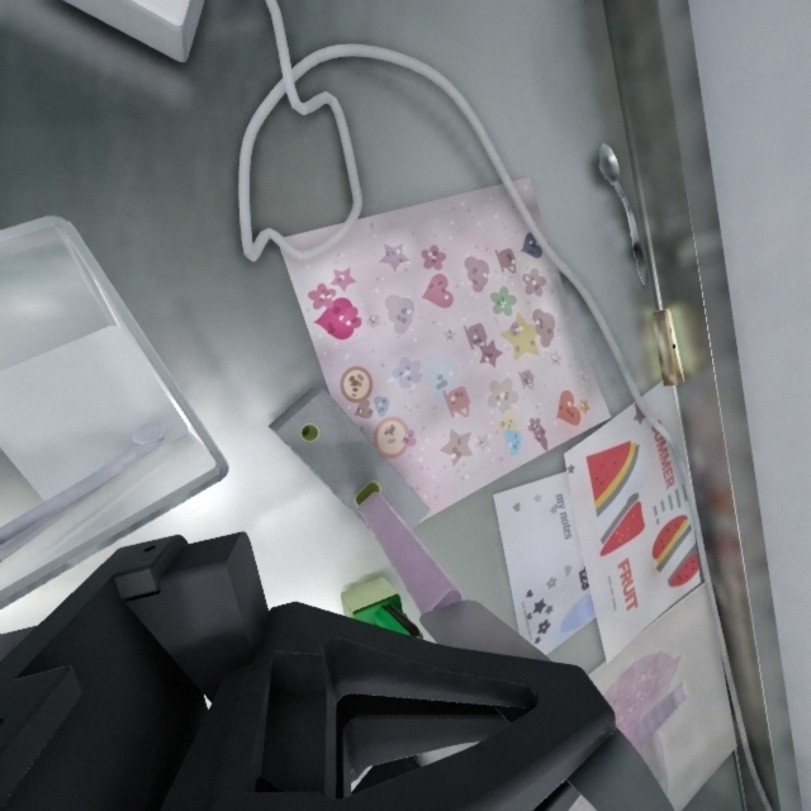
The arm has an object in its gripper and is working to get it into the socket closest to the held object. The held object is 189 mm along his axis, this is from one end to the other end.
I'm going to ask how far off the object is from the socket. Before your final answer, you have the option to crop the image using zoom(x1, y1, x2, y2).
zoom(300, 430, 430, 560)
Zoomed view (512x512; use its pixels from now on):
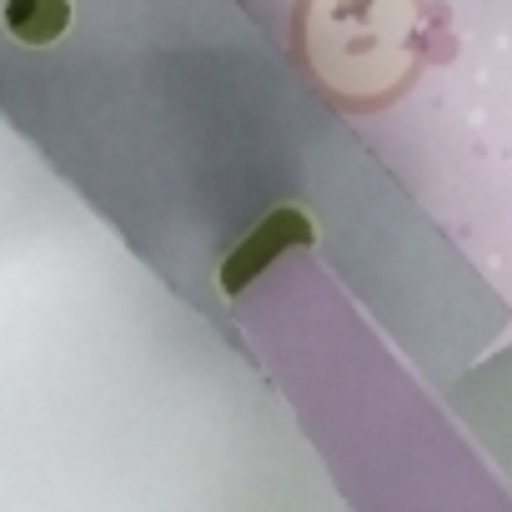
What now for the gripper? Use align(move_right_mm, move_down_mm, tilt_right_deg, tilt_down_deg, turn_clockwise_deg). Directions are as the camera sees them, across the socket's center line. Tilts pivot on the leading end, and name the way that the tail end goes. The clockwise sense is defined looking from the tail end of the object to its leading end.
align(0.8, -2.7, 7, -4, 0)
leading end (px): (274, 282)
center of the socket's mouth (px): (267, 256)
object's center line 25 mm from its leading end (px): (318, 345)
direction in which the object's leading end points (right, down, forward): [-0.31, -0.11, 0.94]
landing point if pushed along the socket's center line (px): (262, 274)
